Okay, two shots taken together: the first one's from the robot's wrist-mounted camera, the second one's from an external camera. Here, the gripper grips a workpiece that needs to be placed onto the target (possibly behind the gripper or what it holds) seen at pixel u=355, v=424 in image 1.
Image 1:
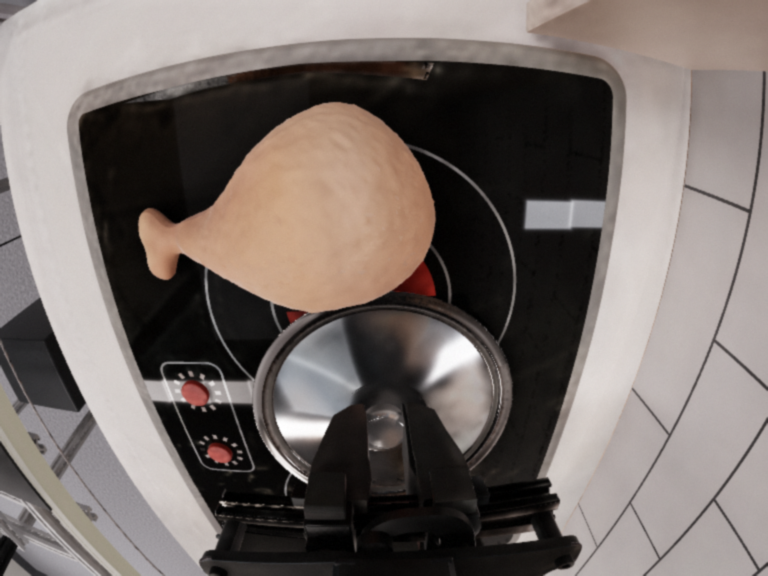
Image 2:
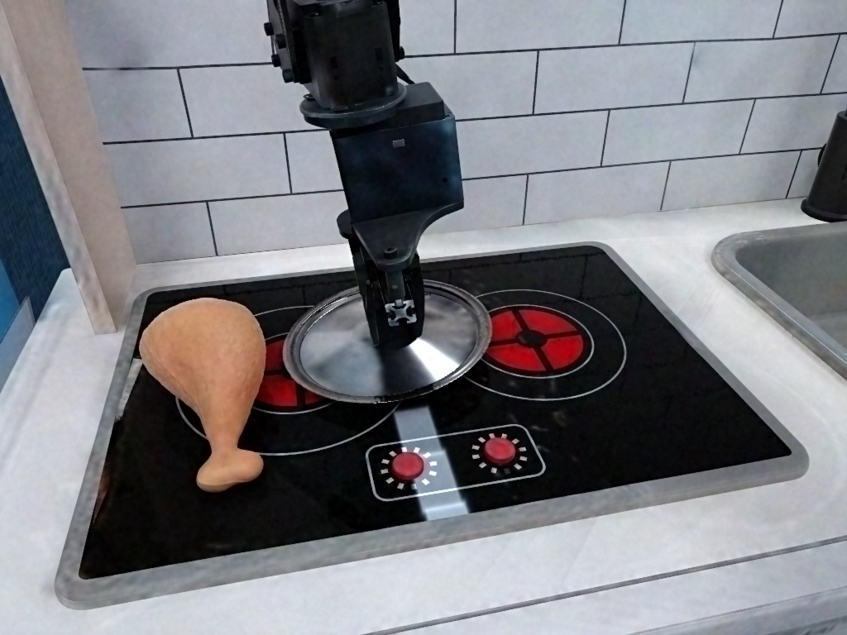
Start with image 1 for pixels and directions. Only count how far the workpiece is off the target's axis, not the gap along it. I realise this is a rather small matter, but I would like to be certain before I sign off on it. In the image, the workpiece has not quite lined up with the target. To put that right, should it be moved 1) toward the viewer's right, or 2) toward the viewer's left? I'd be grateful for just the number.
2

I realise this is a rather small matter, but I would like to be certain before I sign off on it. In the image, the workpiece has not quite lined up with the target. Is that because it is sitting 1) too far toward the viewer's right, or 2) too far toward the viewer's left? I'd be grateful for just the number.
1

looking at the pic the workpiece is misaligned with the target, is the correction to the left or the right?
to the left

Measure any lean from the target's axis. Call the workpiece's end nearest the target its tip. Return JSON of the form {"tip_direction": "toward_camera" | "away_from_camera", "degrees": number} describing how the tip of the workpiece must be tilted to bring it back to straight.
{"tip_direction": "toward_camera", "degrees": 6}

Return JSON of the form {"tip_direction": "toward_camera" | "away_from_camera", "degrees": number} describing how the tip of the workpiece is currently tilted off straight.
{"tip_direction": "away_from_camera", "degrees": 6}

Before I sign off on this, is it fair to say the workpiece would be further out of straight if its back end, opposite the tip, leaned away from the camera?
No

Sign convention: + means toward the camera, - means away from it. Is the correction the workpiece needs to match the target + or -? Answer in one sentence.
The correction is -.

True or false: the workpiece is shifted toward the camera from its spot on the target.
True

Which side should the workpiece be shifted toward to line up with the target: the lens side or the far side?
the far side
